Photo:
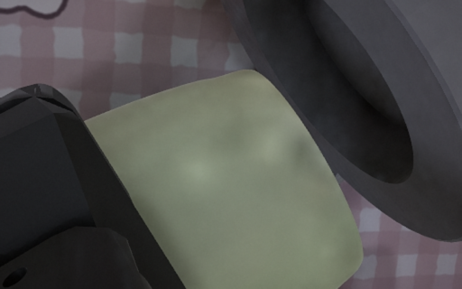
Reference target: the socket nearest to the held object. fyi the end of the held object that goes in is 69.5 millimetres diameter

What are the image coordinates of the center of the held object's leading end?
x=302, y=165
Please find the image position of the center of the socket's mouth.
x=319, y=78
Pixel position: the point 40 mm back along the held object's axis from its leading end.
x=173, y=238
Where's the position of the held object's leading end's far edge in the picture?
x=286, y=171
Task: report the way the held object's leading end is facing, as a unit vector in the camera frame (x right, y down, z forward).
[0.87, -0.48, 0.09]
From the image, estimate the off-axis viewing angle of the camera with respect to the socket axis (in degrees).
72°
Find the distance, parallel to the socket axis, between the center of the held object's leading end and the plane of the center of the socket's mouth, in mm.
18 mm
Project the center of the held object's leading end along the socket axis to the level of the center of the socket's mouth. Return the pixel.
x=354, y=126
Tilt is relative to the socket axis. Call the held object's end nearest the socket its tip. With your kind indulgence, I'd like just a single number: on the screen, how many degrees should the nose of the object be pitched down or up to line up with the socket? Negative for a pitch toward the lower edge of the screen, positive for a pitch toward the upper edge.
+7°
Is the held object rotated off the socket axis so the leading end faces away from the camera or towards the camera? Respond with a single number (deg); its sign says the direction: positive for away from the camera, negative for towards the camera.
-1
